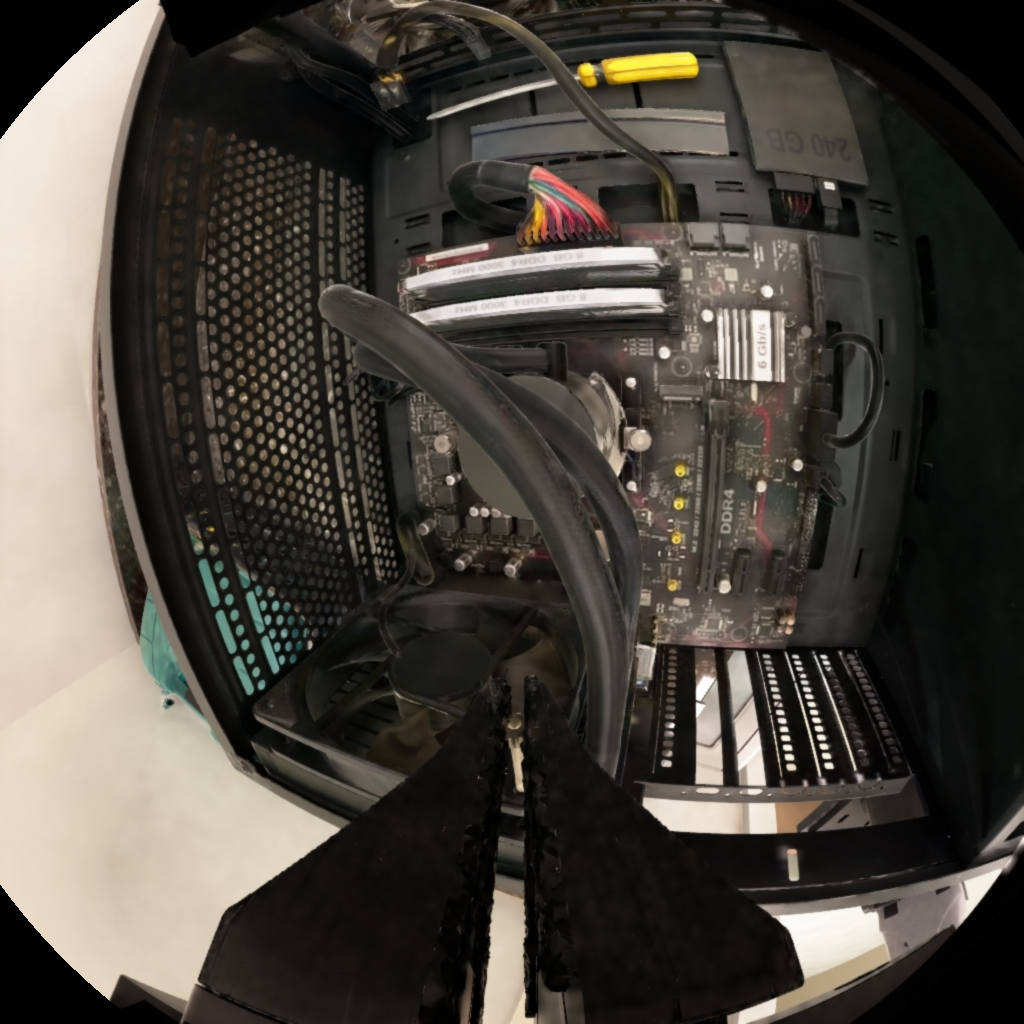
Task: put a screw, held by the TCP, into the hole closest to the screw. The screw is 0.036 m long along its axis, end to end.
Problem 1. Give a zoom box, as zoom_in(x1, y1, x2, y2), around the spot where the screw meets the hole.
zoom_in(470, 710, 570, 810)
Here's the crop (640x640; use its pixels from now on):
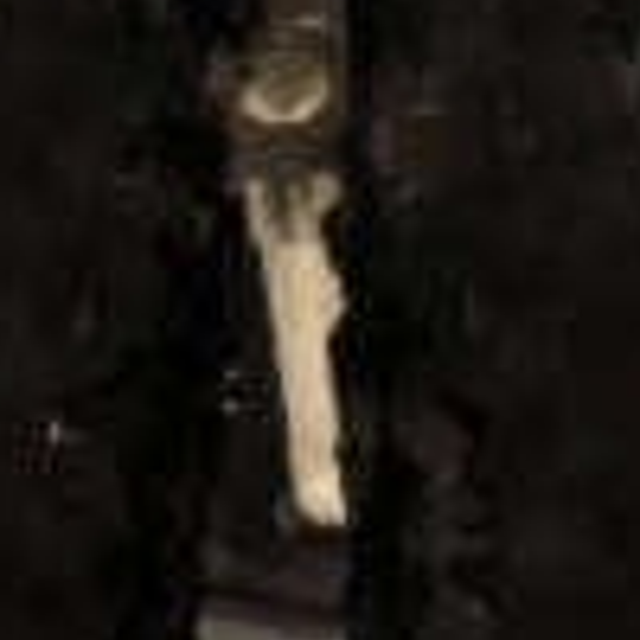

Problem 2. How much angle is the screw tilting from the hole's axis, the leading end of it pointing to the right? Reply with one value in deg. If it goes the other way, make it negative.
1

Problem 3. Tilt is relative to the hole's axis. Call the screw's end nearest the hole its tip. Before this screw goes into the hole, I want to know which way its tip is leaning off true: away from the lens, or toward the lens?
Away from the lens

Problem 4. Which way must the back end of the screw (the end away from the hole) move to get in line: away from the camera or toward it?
Away from the camera

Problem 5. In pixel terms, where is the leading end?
(335, 495)

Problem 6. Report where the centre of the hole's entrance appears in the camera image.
(326, 512)

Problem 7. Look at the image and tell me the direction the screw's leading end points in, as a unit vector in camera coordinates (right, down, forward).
[0.07, 0.88, 0.48]

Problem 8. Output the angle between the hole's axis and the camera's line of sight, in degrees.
36

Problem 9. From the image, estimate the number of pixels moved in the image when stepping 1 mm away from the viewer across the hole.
16.4

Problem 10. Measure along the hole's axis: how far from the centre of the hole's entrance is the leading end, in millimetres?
2.0 mm

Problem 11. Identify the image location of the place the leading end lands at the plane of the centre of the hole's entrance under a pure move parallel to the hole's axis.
(337, 519)

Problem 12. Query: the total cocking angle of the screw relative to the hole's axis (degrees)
11
